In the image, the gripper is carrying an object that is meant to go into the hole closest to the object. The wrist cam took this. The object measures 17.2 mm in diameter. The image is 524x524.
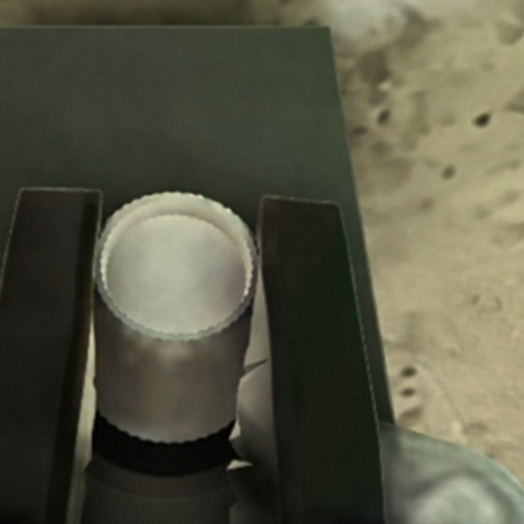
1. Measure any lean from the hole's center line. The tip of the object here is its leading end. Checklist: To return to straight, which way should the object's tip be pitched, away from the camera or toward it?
The tip should be pitched 3° toward the camera.
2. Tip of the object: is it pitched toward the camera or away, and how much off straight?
Away, 3°
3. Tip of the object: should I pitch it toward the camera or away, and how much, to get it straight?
Toward, 3°
